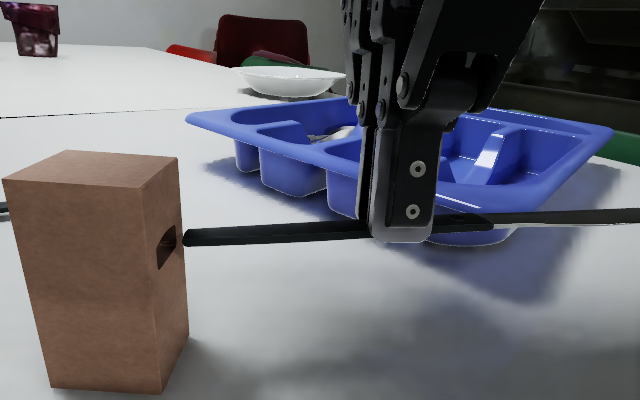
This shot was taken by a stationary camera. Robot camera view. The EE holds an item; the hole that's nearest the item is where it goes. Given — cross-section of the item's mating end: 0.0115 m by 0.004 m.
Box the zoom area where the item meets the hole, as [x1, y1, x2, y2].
[110, 150, 290, 330]
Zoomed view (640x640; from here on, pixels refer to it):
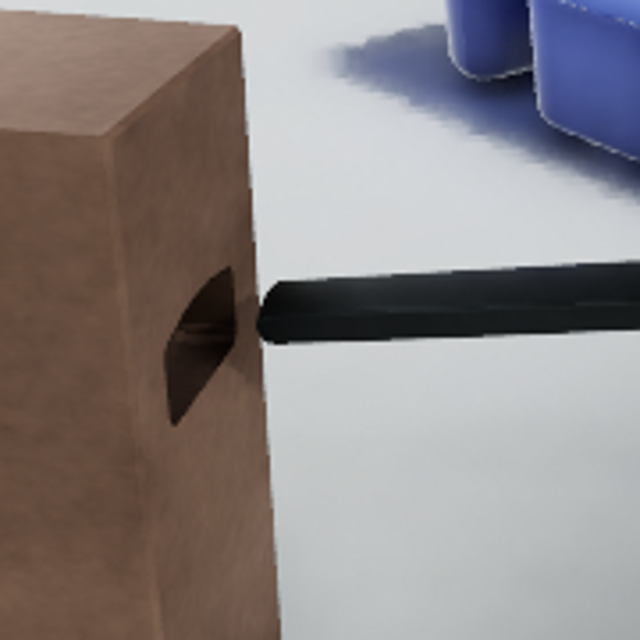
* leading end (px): [260, 311]
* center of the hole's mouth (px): [202, 338]
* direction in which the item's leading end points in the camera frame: [-0.98, 0.04, -0.17]
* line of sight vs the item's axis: 81.4 degrees
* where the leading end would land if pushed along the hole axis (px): [228, 309]
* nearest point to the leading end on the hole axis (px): [236, 340]
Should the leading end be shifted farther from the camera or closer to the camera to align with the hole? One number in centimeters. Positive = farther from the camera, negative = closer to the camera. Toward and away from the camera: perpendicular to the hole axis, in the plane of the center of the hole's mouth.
-0.61
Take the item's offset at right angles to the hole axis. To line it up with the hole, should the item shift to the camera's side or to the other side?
the camera's side
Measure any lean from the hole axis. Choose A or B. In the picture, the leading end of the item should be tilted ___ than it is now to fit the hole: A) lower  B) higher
B
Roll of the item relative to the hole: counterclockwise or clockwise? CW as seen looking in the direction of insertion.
clockwise
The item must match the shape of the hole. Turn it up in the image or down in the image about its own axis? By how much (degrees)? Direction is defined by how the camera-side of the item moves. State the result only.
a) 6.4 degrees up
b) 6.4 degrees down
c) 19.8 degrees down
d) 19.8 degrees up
b
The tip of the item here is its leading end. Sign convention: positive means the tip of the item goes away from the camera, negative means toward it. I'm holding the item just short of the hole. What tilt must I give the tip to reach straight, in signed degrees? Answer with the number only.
8.7
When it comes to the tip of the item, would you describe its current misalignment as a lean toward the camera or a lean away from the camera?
Toward
